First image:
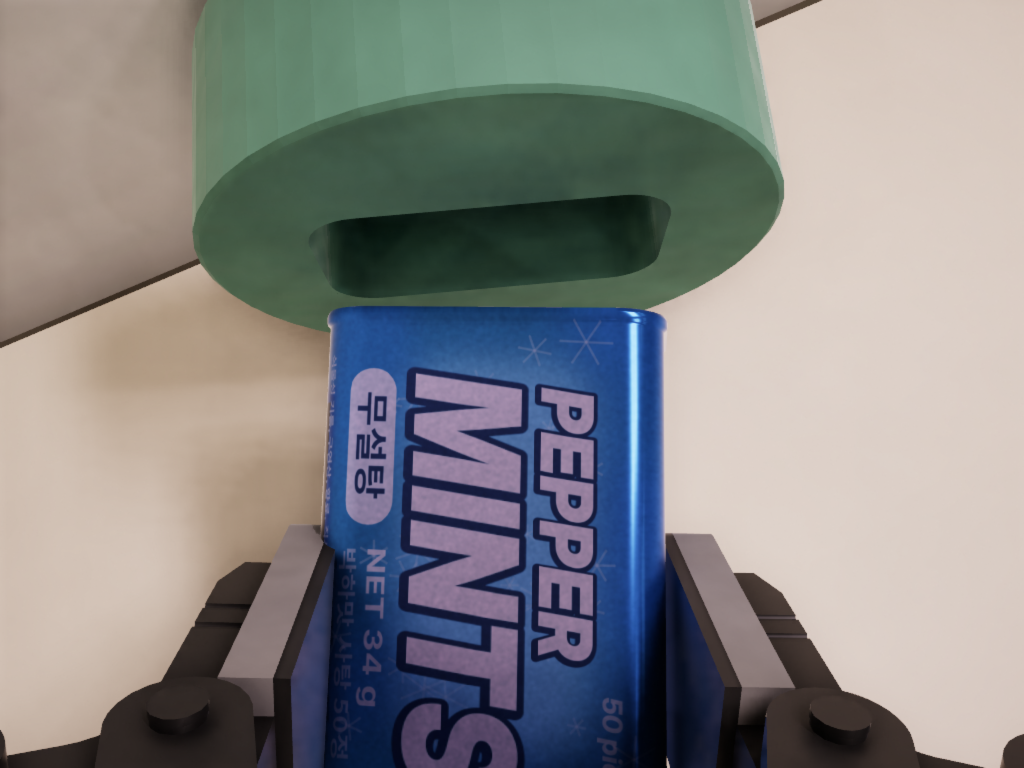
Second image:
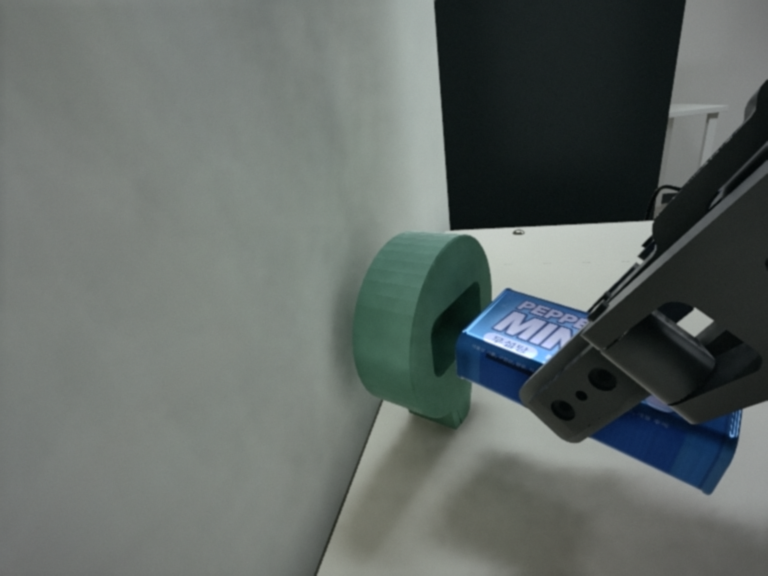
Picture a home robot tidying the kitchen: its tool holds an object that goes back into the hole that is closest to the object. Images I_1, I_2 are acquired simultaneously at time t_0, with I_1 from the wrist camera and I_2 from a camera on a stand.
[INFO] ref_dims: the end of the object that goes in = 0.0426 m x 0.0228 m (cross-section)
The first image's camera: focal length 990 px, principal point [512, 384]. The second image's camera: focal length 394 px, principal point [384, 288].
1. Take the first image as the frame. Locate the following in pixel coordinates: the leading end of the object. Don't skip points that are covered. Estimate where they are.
[501, 326]

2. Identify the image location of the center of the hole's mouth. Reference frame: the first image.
[492, 251]

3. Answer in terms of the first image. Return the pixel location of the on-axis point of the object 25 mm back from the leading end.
[494, 520]

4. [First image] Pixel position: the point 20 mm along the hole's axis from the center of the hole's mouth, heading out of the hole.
[506, 395]

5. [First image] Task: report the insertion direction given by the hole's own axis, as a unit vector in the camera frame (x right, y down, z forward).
[-0.09, -0.96, 0.28]

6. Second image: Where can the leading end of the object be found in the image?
[484, 330]

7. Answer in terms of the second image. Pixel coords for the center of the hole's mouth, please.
[458, 326]

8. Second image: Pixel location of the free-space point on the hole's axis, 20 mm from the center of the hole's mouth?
[506, 336]

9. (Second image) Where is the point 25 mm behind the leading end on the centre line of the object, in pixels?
[546, 354]

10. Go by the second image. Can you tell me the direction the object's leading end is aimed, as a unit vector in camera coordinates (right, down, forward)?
[-0.74, -0.29, 0.60]

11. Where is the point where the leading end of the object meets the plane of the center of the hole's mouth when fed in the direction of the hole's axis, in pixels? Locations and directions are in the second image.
[459, 325]

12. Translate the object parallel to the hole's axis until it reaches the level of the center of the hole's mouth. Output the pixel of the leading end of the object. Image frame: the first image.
[494, 249]

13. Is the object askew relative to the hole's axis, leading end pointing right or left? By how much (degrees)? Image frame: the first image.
right, 7°

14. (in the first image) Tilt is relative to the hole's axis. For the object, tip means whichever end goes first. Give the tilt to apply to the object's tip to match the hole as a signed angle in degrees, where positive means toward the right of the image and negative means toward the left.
-7°

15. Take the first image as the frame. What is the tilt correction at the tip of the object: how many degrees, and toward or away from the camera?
6° away from the camera

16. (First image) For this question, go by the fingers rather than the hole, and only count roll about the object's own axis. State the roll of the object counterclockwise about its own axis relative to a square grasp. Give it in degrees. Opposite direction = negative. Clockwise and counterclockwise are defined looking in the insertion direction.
9

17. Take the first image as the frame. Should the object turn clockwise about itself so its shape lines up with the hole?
yes

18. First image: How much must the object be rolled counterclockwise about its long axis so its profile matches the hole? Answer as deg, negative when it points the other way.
-7
